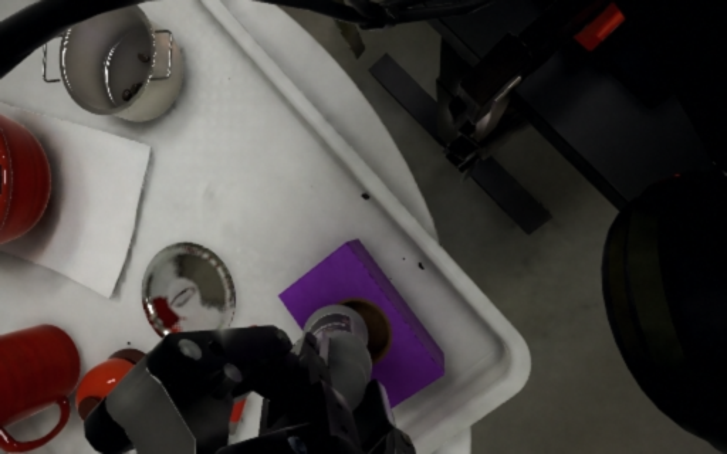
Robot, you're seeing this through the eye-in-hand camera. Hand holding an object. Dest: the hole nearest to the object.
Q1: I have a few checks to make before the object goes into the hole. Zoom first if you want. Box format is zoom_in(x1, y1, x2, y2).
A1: zoom_in(200, 244, 410, 454)
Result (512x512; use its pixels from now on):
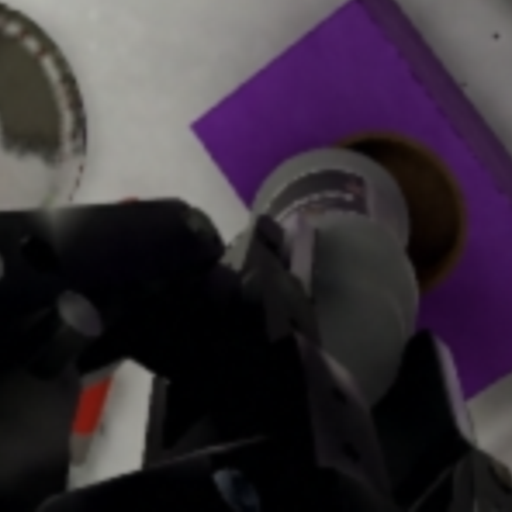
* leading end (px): (329, 225)
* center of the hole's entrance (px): (381, 216)
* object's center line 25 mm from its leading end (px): (330, 261)
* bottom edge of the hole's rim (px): (381, 293)
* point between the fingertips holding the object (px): (335, 314)
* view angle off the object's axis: 20°
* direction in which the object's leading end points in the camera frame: [-0.09, -0.04, 1.00]
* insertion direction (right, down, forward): [0.22, -0.03, 0.98]
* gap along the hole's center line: 1.17 cm
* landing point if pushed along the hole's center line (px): (341, 211)
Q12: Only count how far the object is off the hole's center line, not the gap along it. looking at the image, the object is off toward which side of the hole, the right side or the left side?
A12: the left side
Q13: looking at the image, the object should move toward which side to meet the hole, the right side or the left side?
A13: the right side
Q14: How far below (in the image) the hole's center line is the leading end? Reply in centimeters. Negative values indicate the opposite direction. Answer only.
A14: -0.05
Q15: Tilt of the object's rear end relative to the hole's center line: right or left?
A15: right
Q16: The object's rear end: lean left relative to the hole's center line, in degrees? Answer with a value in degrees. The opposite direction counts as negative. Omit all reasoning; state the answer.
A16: -18
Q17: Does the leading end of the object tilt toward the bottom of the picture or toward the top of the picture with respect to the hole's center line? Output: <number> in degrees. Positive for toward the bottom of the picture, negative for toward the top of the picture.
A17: 0
